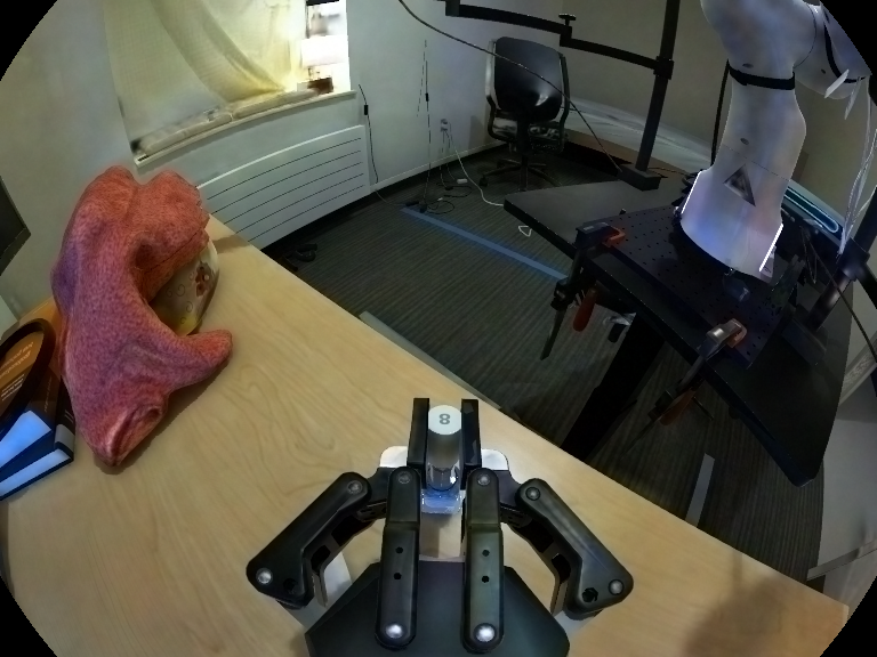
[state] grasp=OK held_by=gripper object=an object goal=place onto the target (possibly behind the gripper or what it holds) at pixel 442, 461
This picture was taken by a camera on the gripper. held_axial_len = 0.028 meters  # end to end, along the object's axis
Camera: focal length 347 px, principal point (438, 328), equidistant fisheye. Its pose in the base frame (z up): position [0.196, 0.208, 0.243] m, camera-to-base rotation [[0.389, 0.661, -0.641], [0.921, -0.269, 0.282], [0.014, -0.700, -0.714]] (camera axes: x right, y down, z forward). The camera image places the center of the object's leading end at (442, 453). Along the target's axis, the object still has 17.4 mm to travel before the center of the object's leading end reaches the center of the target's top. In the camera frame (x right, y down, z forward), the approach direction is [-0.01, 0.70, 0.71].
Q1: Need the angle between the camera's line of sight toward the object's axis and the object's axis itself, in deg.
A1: 33°

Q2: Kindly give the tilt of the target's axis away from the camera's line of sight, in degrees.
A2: 22°

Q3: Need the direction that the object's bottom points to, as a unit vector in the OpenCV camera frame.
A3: [-0.03, 0.81, 0.59]

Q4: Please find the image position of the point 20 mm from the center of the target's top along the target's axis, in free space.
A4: (443, 446)

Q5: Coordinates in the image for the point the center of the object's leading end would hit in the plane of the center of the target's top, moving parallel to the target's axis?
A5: (441, 466)

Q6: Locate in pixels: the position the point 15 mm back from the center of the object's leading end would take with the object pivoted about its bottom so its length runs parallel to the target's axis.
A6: (443, 440)

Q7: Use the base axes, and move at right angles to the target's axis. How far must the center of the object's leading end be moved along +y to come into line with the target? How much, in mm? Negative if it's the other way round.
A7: 1.5

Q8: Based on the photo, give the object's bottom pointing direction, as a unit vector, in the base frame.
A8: [0.15, -0.08, -0.99]

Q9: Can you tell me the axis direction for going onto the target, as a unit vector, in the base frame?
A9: [0.00, 0.00, -1.00]

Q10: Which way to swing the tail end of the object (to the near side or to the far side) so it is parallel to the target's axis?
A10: Near side

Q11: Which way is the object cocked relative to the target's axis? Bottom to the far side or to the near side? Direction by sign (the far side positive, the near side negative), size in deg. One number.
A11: -10

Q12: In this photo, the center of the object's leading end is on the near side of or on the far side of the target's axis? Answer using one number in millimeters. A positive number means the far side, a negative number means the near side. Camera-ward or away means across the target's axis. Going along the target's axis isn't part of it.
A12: -2.7

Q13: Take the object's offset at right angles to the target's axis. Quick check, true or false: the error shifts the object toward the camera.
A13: True

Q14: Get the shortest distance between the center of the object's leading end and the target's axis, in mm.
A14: 2.7 mm
